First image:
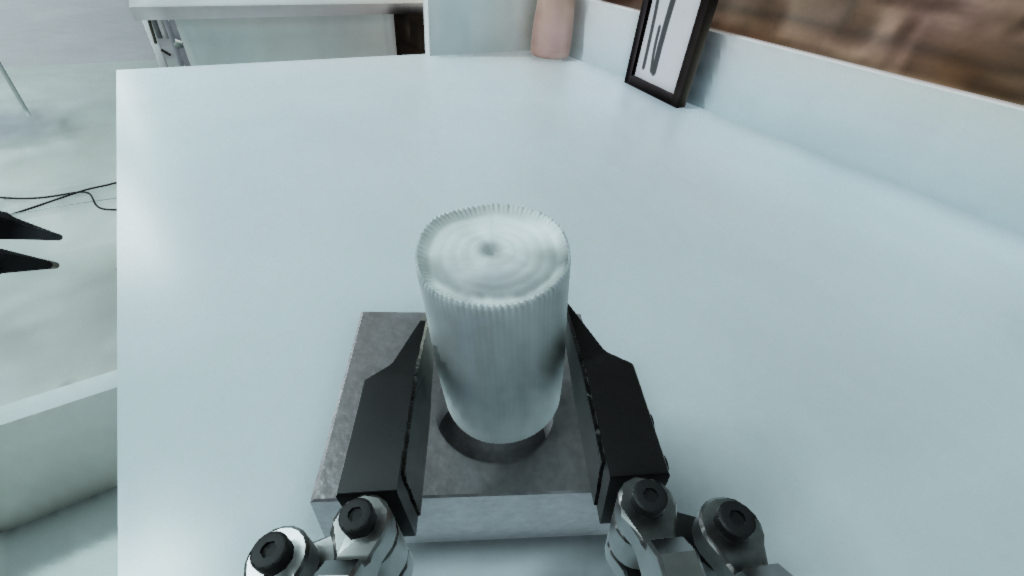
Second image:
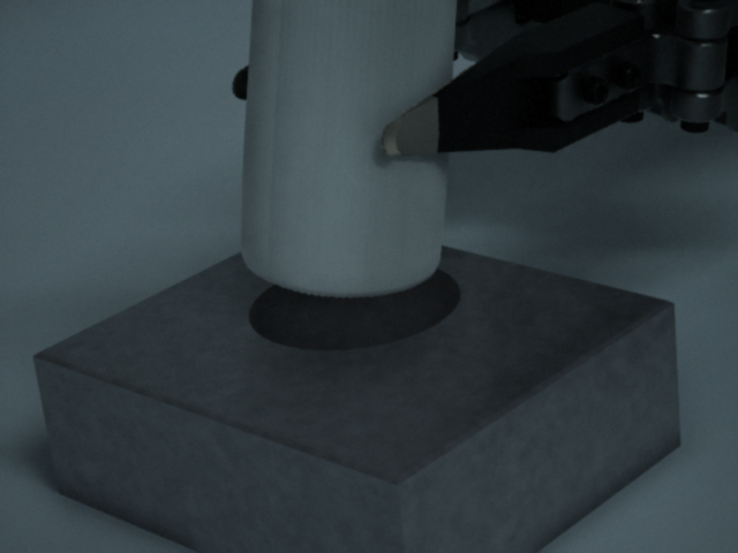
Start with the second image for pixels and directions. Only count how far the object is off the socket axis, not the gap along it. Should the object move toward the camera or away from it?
toward
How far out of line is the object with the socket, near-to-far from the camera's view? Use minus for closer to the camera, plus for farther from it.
+1 mm
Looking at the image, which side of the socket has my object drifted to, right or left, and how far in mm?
Left, 2 mm
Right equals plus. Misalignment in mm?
-2 mm
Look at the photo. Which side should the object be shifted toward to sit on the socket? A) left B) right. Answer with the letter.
B
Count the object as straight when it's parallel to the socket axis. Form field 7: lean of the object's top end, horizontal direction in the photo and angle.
Right, 9°
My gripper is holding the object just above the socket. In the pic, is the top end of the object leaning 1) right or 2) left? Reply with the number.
1
